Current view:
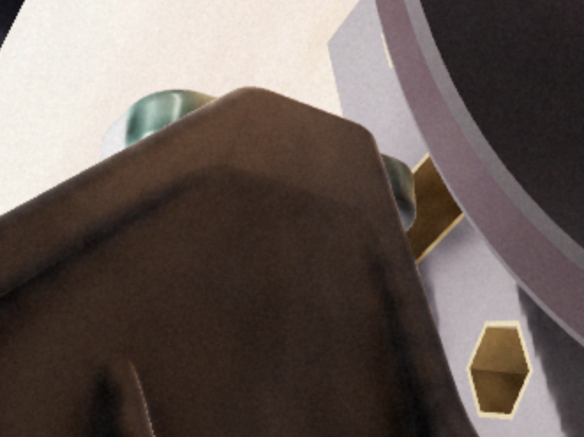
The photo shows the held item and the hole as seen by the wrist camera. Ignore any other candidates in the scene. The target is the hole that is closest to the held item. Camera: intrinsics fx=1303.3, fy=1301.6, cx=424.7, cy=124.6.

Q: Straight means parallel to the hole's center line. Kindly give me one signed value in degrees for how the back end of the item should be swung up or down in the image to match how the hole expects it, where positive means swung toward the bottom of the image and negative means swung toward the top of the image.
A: +6°

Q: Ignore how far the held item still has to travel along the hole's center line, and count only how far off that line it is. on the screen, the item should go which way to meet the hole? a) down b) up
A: b

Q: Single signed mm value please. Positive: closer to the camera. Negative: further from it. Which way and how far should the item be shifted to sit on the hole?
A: -3

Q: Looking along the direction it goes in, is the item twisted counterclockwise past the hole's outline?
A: No.

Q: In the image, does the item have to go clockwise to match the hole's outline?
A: No.

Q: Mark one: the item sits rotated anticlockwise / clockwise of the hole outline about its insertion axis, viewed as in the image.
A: clockwise

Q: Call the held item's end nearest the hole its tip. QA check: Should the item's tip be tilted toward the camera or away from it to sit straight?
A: The tip should be tilted 2° toward the camera.

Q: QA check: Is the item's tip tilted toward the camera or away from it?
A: The tip is tilted 2° away from the camera.
